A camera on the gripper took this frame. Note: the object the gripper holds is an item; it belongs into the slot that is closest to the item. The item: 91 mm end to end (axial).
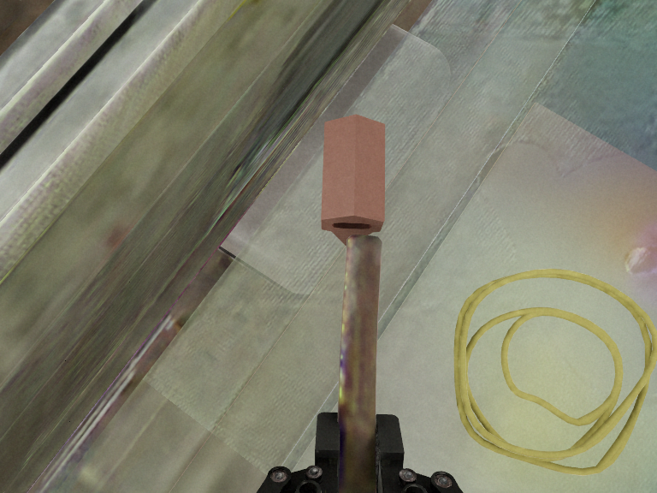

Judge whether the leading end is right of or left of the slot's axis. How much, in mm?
right, 4.7 mm
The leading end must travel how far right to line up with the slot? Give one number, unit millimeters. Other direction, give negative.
-4.7
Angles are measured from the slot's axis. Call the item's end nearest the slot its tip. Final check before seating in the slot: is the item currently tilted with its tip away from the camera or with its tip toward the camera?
It is tilted with its tip 3° toward the camera.
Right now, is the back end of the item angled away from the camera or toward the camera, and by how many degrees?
Away from the camera, 3 degrees
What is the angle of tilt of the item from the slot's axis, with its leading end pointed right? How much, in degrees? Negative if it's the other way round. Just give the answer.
1
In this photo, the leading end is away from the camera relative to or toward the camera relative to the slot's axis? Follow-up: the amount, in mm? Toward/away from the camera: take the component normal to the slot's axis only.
toward, 1.6 mm
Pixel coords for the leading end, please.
(364, 236)
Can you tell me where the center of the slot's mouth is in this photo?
(351, 225)
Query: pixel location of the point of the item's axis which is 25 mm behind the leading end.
(362, 304)
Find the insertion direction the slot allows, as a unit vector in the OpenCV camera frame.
[0.03, -0.97, 0.24]
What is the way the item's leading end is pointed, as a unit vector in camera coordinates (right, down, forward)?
[0.04, -0.98, 0.20]
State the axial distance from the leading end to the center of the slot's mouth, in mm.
4.3 mm
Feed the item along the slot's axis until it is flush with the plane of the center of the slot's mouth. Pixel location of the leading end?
(364, 224)
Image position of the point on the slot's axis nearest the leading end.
(351, 237)
